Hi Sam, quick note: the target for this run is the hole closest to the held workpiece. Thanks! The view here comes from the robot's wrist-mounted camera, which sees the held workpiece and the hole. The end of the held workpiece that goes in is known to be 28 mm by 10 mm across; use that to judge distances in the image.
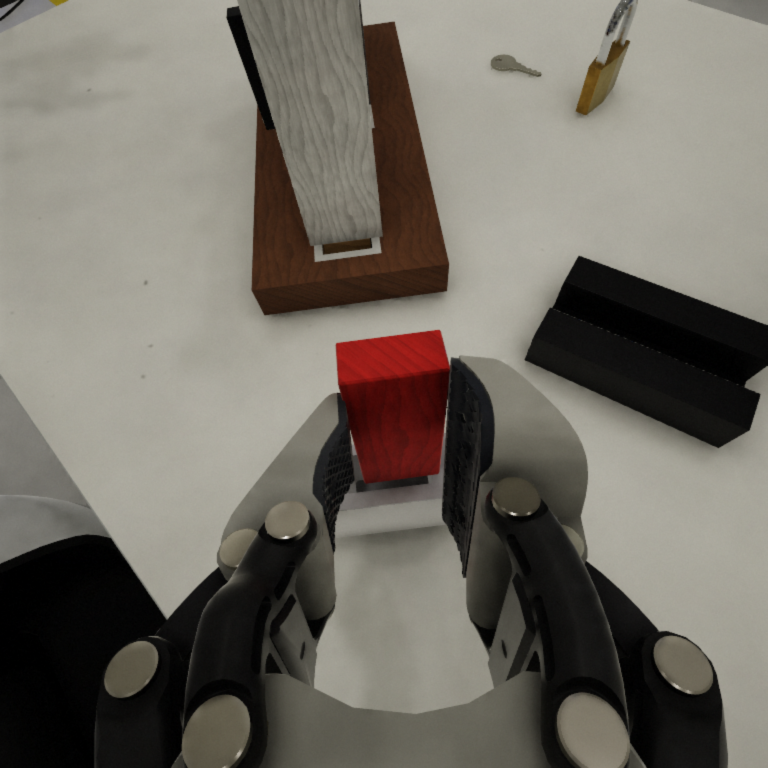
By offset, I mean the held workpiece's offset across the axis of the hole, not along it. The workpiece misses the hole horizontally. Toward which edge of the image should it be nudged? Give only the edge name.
left
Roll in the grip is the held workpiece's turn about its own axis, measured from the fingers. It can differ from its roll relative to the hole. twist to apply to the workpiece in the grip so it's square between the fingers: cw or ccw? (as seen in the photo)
cw
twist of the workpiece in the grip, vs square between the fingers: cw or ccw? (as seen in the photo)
ccw
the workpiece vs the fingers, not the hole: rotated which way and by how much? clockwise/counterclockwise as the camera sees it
counterclockwise, 6°
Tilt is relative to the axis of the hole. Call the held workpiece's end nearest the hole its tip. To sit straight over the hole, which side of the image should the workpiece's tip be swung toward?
Right
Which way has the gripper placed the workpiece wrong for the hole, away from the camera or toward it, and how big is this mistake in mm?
Toward the camera, 2.7 mm.
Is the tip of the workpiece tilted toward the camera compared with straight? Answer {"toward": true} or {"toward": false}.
{"toward": true}
